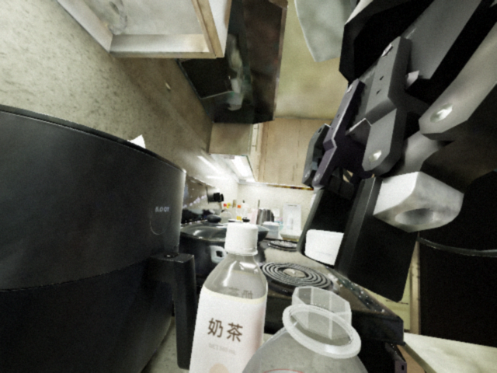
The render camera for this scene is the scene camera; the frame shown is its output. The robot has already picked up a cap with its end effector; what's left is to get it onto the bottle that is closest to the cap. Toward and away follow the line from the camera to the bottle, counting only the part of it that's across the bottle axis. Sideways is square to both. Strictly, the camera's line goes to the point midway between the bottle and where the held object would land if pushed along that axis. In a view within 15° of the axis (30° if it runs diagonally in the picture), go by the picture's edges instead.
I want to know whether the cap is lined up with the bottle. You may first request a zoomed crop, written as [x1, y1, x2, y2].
[270, 170, 440, 340]
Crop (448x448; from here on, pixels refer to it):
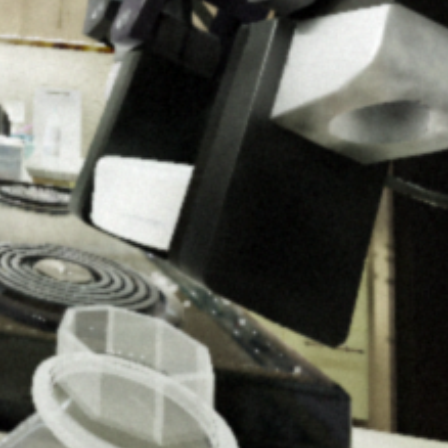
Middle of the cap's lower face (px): (179, 237)
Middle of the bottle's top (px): (132, 337)
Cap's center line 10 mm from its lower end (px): (181, 177)
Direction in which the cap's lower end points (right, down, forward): [-0.11, 0.99, -0.14]
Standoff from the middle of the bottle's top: 15.3 mm
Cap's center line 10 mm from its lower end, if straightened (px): (181, 177)
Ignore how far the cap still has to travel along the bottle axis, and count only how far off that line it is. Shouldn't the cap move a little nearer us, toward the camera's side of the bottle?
Yes
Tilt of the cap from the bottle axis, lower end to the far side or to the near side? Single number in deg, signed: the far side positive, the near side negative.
-1
